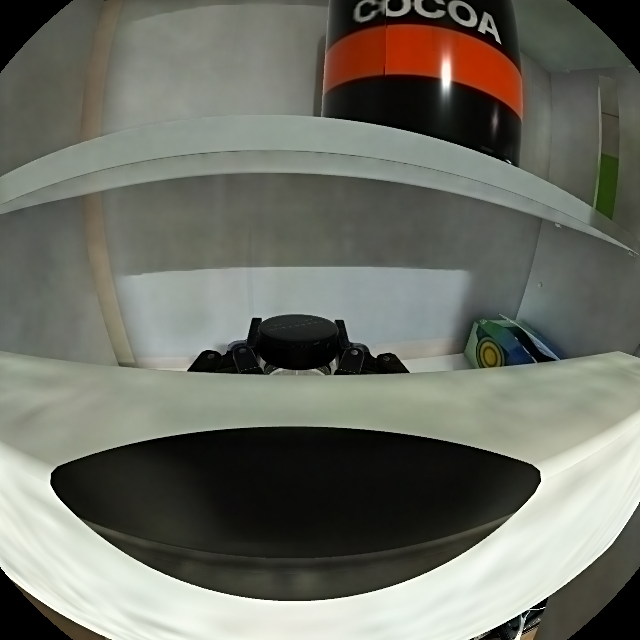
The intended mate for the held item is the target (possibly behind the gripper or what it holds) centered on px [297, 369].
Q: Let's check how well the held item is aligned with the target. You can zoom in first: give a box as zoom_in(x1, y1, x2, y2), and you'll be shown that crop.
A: zoom_in(210, 280, 350, 420)
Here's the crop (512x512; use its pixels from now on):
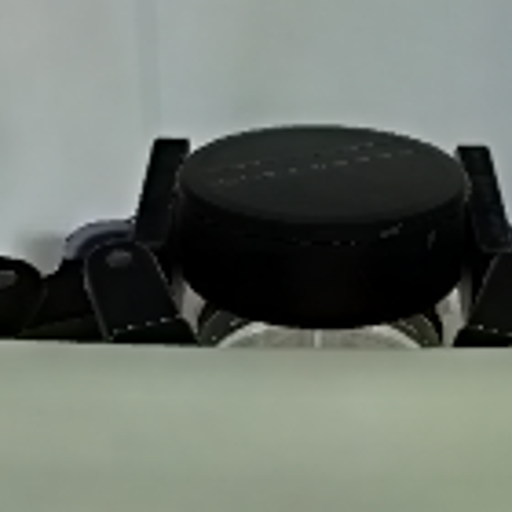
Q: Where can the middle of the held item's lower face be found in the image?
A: (321, 261)
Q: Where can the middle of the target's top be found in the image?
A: (319, 327)
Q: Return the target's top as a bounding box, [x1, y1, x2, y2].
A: [188, 253, 452, 416]
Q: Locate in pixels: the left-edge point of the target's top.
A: (187, 323)
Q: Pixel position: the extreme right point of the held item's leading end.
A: (462, 263)
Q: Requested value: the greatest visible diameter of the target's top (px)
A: 264 px
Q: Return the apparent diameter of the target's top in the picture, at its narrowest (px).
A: 162 px
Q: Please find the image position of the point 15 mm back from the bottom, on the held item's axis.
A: (322, 189)
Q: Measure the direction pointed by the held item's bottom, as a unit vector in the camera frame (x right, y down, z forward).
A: [-0.05, 0.95, 0.32]
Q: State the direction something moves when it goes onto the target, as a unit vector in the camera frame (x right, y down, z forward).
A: [-0.05, 0.89, 0.46]
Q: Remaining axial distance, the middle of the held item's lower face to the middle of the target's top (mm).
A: 5.2 mm
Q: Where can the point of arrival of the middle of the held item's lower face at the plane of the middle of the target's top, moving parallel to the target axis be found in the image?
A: (320, 284)
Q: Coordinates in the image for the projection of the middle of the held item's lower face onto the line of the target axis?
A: (319, 304)
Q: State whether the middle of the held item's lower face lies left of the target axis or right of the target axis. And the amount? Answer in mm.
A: right, 0.1 mm
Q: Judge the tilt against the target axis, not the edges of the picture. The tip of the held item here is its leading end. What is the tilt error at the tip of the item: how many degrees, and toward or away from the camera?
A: 9° toward the camera
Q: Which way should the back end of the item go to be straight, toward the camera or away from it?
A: Toward the camera, by 9°.
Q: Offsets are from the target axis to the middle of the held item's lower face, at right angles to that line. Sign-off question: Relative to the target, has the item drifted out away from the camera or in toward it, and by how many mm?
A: Out away from the camera, 13.8 mm
